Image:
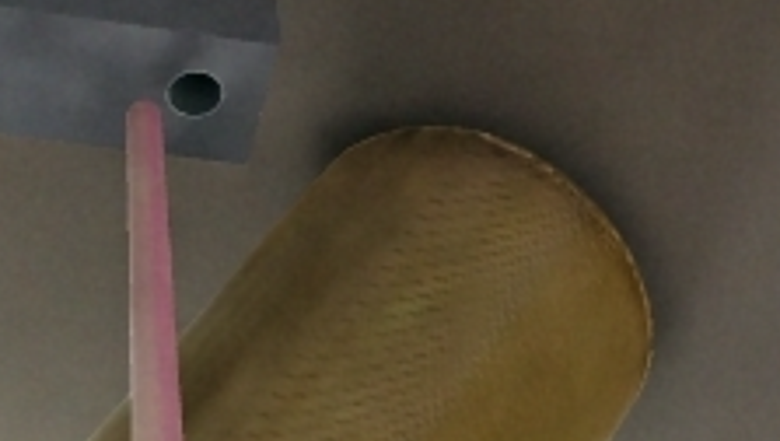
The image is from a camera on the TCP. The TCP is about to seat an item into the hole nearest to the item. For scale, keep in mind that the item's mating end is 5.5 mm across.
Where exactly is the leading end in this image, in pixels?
[143, 111]
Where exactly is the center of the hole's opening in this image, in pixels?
[195, 94]
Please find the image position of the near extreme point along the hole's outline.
[194, 72]
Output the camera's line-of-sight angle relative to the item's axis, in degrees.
29.1 deg
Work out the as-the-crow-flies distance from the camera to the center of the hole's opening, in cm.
26.5 cm
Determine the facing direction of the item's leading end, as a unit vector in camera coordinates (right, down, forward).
[-0.07, -0.68, 0.73]
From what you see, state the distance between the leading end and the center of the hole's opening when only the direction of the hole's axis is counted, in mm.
3.8 mm
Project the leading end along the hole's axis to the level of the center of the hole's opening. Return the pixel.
[142, 94]
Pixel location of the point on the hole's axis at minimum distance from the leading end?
[196, 110]
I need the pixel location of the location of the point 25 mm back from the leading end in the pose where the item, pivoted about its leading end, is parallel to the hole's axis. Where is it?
[149, 224]
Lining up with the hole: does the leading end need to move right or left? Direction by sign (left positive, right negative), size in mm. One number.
-8.1
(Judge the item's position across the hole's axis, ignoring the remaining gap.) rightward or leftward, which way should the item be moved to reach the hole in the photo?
rightward
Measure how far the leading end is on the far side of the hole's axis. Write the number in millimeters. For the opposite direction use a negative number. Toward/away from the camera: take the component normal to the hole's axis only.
-0.5
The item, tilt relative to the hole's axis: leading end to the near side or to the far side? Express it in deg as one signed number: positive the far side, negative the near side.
10.6
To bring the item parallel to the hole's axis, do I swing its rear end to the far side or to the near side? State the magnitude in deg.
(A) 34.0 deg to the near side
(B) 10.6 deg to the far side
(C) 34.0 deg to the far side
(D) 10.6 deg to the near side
B
